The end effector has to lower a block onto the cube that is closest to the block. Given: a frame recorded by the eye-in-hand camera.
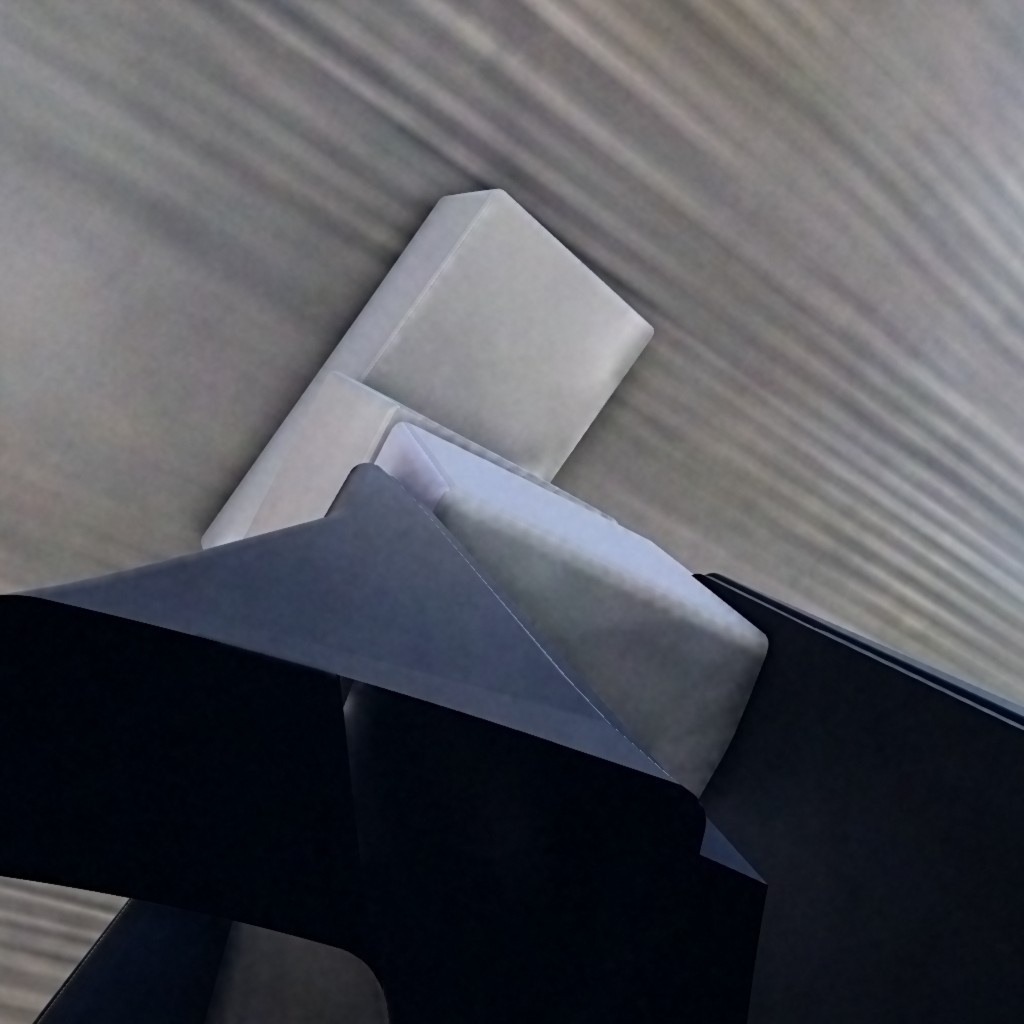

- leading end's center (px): (462, 615)
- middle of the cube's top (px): (453, 597)
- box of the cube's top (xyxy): [253, 402, 631, 766]
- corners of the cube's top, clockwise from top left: (398, 402), (631, 526), (500, 766), (253, 677)
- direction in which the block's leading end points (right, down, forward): [-0.21, -0.24, 0.95]
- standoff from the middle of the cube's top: 3.9 mm
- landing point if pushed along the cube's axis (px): (450, 601)
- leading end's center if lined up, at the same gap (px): (465, 610)
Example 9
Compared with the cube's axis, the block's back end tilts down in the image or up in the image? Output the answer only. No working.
up
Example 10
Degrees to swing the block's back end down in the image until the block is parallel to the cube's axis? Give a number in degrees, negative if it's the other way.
2
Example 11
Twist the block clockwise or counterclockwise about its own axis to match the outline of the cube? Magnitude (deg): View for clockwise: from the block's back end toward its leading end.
clockwise, 2 degrees
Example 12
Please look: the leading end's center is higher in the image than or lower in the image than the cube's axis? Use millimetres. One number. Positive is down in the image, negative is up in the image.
0.4
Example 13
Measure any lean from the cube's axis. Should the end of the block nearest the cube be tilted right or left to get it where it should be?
left
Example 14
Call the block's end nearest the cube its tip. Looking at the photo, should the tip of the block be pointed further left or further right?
It should be pointed further left.
